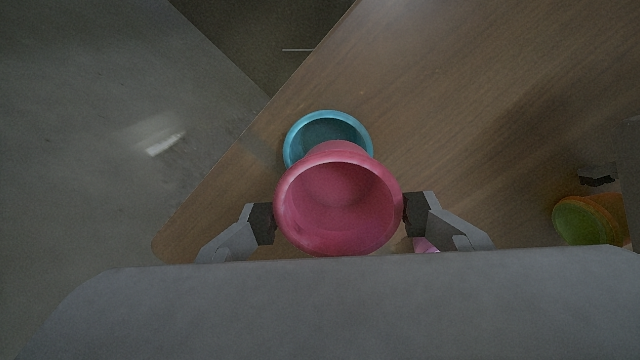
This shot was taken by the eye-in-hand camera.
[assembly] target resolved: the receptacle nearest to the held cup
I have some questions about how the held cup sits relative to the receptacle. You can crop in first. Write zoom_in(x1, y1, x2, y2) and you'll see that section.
zoom_in(240, 50, 400, 210)
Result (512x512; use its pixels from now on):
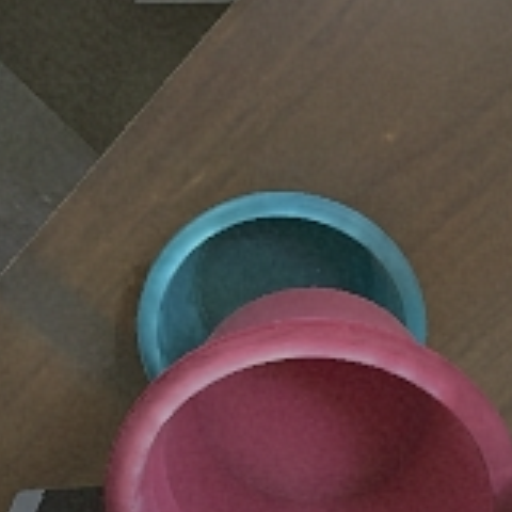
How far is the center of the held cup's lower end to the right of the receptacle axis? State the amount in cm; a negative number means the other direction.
0.75
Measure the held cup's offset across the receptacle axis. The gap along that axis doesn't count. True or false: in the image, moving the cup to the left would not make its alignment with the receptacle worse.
True
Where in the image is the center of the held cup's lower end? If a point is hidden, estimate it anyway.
(310, 400)
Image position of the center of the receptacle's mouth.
(280, 340)
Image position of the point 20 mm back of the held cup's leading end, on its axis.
(310, 445)
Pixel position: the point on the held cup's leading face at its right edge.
(430, 404)
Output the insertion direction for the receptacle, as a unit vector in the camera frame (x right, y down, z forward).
[0.05, -0.46, 0.89]
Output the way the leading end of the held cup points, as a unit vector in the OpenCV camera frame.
[0.06, -0.46, 0.89]
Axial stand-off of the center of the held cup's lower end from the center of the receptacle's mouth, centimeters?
3.71 cm
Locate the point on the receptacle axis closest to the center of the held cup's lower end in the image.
(275, 404)
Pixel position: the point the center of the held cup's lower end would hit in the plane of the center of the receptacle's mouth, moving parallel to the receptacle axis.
(309, 337)
